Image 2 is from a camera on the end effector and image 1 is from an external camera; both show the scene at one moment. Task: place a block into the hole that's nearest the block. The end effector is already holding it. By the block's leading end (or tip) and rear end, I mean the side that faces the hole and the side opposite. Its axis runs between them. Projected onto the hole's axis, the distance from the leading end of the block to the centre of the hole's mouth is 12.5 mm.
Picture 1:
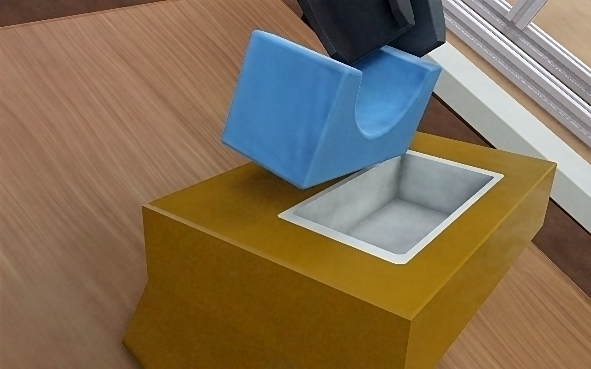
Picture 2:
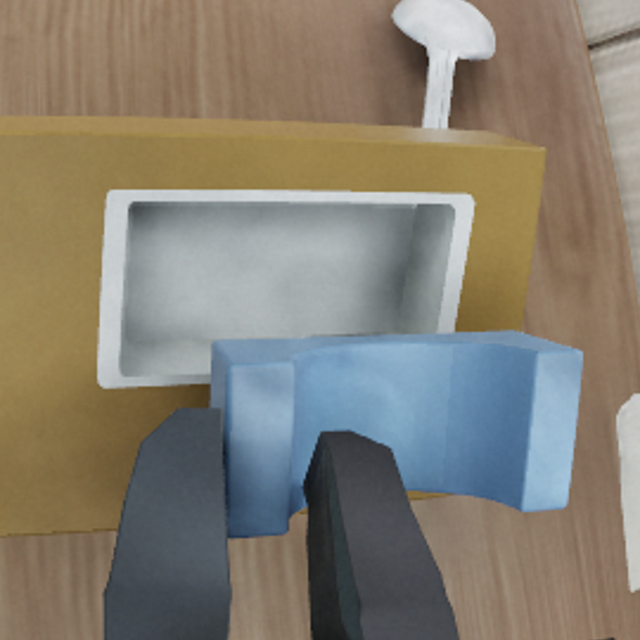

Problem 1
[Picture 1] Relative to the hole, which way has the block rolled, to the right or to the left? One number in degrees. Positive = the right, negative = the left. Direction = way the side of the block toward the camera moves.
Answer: 1.2
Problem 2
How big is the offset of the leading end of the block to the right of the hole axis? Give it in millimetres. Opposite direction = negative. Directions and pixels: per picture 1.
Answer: -24.6
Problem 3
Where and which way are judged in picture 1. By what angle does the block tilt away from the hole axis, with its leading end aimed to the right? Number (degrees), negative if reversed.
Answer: -13.5
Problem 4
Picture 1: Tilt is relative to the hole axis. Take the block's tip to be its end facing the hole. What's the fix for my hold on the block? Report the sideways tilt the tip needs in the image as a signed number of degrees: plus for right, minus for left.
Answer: 13.5°
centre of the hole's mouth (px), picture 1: (402, 193)
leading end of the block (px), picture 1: (322, 149)
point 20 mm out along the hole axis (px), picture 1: (409, 130)
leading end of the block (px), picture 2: (366, 407)
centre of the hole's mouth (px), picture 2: (293, 288)
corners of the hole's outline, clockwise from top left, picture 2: (122, 201), (456, 203), (437, 360), (119, 377)
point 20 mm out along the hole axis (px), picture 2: (327, 322)
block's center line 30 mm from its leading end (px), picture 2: (414, 450)
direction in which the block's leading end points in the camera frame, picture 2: [-0.21, -0.09, 0.97]
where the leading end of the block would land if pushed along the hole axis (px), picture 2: (344, 382)
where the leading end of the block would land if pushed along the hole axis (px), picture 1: (320, 187)
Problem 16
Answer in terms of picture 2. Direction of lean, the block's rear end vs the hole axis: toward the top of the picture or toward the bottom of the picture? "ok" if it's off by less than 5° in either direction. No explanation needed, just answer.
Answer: up
